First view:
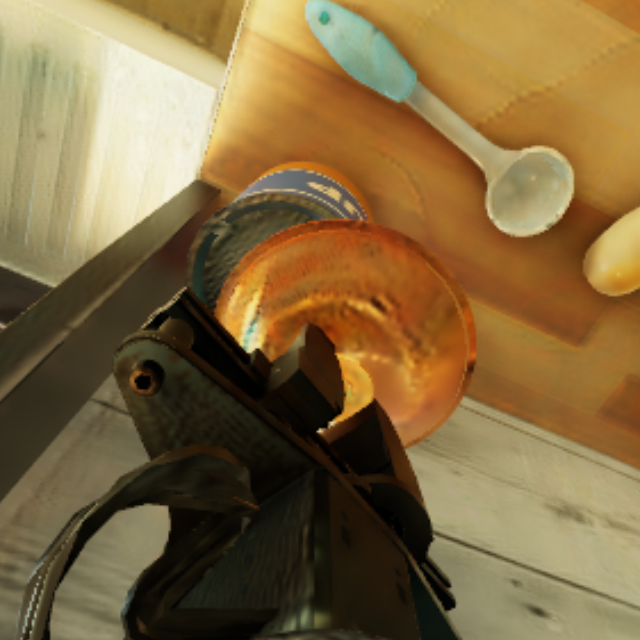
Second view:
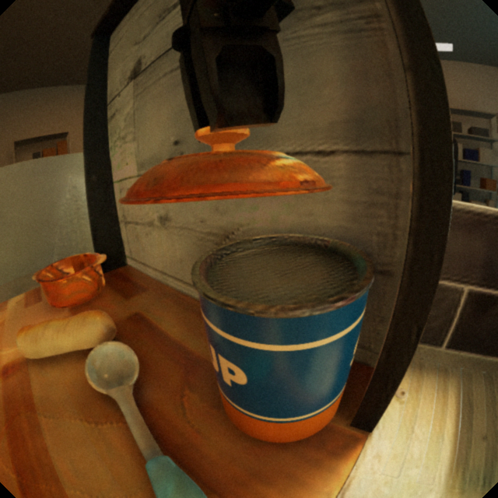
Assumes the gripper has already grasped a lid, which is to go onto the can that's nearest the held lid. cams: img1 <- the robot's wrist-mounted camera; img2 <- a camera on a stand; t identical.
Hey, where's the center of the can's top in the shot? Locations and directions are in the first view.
[279, 294]
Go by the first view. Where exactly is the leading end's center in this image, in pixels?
[342, 353]
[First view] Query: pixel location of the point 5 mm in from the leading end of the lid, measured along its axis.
[341, 360]
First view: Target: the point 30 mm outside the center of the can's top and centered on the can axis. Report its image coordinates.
[265, 327]
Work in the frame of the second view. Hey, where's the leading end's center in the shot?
[225, 188]
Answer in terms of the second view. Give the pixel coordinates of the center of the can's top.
[282, 258]
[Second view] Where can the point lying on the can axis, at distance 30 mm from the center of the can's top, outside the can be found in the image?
[279, 175]
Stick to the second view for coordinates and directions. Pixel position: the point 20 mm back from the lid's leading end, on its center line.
[222, 139]
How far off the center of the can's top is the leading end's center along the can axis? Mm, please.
25.6 mm
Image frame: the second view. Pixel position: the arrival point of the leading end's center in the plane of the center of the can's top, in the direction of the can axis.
[230, 248]
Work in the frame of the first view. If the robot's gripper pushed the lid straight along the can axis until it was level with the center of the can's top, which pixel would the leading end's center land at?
[346, 323]
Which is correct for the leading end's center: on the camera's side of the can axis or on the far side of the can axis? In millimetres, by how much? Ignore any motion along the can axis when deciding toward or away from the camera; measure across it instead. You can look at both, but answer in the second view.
Far side, 15.8 mm
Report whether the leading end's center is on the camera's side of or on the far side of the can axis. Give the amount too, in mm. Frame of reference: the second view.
Far side, 15.8 mm
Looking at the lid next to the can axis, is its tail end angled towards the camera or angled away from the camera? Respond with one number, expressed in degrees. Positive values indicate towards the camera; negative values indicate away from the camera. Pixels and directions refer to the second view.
-0.6
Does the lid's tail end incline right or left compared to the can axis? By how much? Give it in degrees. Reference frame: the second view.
Right, 1.5°
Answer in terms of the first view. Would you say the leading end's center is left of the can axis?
No
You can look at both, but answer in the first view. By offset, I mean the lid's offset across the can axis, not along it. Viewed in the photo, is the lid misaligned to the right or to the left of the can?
Right
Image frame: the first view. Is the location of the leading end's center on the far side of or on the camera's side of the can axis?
Far side
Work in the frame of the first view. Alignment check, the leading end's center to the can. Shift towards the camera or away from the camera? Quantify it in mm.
Towards, 3.2 mm
